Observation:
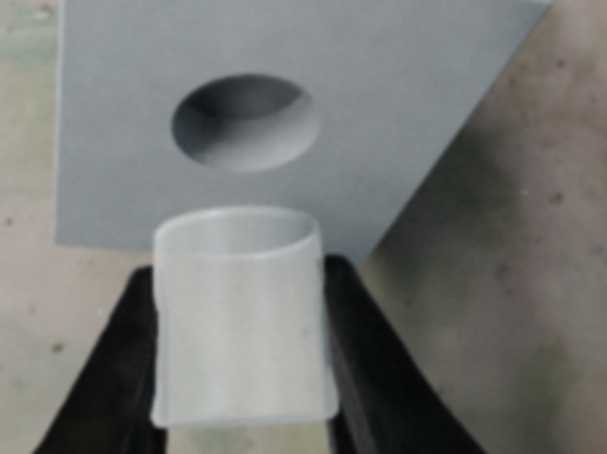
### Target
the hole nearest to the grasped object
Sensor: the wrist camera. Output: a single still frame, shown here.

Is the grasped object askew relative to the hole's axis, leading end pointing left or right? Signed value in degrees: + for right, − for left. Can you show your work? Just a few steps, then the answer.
Leading end at [237, 233]
20 mm back along its center line: [243, 377]
If it were straight, that would be at [244, 368]
The difference has a component of 1.8 px left
At about 7.39 px/mm, that's 1.8 / 7.39 = 0.2 mm
Its tail end leans asin(0.2 / 20) = 1° that way, so its leading end points right
Final answer: 1
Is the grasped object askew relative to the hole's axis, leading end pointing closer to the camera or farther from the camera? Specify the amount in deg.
14 degrees closer
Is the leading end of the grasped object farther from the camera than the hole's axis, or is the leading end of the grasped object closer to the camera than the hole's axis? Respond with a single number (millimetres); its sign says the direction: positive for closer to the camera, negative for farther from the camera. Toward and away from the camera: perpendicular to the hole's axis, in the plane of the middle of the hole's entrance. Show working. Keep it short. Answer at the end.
Leading end at [237, 233], hole at [246, 127]
Gap along the axis ≈ 24.3 mm
Pushed straight in, it lands at [230, 115]
Its miss has a component of 12.9 px closer to the camera
Scale that way ≈ 3.48 px/mm
Offset = 12.9 / 3.48 = 3.7 mm
Final answer: 3.7
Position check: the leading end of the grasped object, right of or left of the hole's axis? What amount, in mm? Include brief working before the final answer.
Leading end at [237, 233], hole at [246, 127]
Gap along the axis ≈ 24.3 mm
Pushed straight in, it lands at [230, 115]
Its miss has a component of 15.0 px left
Scale that way ≈ 5.33 px/mm
Offset = 15.0 / 5.33 = 2.8 mm
Final answer: 2.8 mm left
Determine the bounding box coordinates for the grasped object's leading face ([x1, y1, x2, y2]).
[155, 205, 318, 255]
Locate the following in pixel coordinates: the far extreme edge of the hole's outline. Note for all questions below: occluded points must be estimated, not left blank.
[248, 171]
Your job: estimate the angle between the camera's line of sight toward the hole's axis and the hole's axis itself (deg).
50
